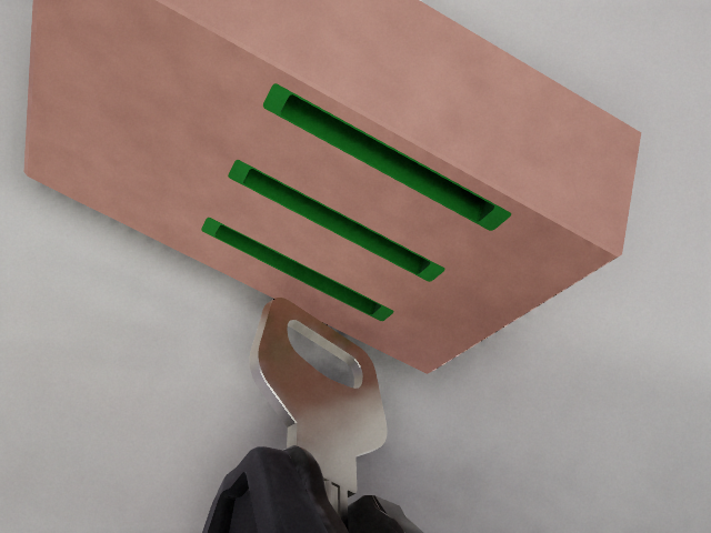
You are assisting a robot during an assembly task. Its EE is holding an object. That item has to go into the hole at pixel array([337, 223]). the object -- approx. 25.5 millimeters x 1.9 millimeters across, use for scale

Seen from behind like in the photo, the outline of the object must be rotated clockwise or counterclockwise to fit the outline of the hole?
counterclockwise

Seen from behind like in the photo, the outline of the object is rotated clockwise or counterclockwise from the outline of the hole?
clockwise

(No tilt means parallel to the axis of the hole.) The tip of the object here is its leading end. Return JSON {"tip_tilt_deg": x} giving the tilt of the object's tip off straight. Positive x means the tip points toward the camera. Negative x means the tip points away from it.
{"tip_tilt_deg": -16}

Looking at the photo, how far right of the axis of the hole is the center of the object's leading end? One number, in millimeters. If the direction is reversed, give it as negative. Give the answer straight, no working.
3.3

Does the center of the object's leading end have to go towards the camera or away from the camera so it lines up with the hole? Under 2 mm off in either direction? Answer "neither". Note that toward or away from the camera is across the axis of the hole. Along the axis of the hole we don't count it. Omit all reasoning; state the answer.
Towards

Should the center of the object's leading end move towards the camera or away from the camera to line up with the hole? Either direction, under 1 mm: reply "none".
Towards

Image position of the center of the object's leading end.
(321, 327)

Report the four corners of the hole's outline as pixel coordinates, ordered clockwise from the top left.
(250, 167), (431, 262), (418, 274), (242, 183)

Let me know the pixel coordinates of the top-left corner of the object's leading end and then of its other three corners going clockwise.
(266, 296), (275, 290), (373, 354), (363, 360)

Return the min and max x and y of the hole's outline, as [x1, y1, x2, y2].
[242, 167, 431, 274]

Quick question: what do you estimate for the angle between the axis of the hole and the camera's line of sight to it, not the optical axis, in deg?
56°

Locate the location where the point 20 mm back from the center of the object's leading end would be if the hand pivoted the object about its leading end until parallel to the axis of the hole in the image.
(273, 451)

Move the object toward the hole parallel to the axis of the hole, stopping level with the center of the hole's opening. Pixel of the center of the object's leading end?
(339, 282)
